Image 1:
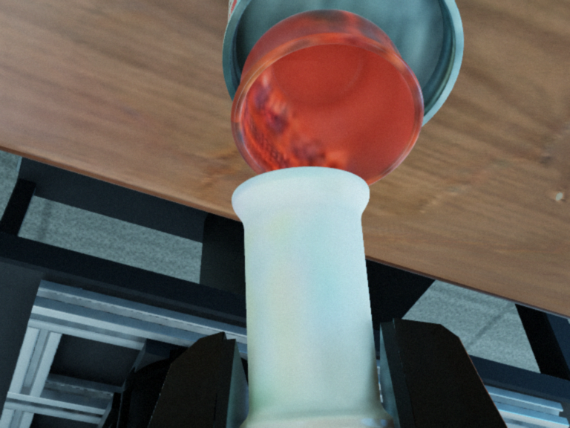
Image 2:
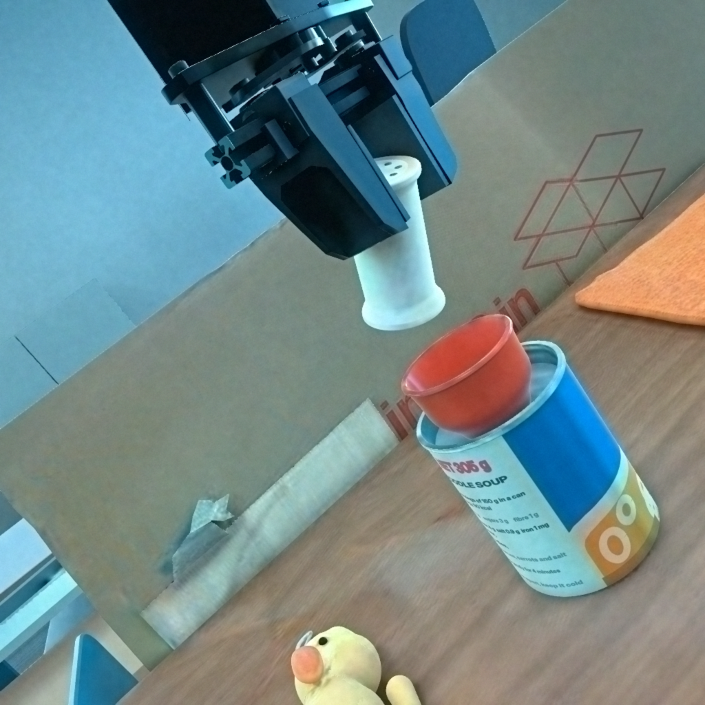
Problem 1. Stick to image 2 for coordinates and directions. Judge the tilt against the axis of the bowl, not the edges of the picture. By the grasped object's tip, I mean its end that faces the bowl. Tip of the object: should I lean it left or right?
Right.
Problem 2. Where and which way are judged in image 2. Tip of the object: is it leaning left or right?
Left.
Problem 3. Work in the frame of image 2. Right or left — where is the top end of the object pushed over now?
It is pushed over to the right.
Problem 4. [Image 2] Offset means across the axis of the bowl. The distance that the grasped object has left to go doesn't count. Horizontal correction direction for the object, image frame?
right
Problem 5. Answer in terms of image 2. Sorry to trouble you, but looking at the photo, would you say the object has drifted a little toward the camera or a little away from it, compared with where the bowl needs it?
toward
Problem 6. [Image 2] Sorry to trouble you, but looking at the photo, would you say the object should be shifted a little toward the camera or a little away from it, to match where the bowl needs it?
away
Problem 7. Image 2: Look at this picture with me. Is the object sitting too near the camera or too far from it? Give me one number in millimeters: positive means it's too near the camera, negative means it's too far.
+6 mm
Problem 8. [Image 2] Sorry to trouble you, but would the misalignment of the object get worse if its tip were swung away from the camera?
Yes
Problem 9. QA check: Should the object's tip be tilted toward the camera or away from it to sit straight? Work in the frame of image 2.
The tip should be tilted 17.7° toward the camera.
